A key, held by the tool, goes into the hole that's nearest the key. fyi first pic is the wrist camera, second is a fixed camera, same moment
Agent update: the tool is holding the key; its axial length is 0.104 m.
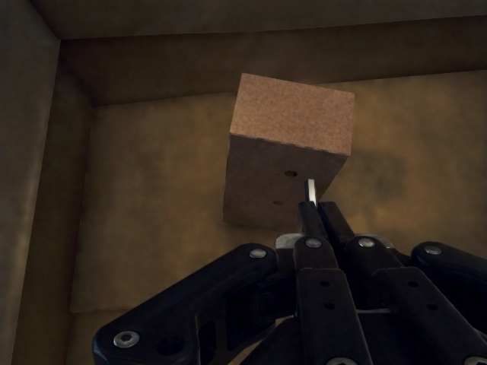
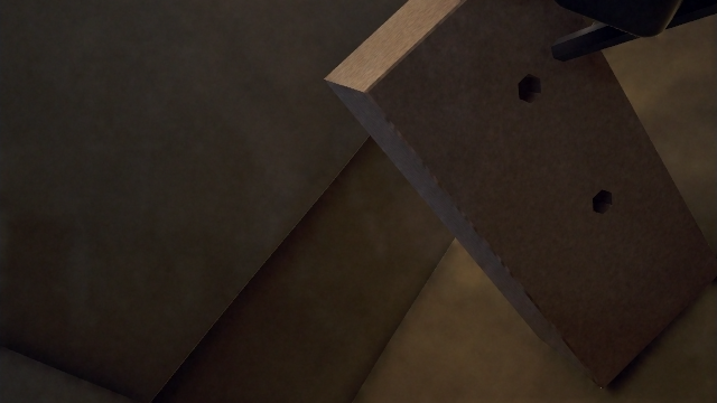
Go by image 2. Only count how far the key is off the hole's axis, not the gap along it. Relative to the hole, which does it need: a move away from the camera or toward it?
toward
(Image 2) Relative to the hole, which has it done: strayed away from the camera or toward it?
away
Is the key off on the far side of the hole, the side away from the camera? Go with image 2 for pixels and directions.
Yes
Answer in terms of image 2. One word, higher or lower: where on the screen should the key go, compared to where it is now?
lower
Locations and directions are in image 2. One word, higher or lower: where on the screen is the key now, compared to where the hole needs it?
higher
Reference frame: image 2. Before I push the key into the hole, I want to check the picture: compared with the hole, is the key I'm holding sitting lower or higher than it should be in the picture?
higher
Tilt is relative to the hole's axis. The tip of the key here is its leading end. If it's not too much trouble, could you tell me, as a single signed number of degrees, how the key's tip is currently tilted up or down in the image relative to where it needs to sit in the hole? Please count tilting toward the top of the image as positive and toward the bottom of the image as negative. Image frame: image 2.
-13°
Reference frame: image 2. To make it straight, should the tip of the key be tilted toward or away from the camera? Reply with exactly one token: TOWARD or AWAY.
TOWARD
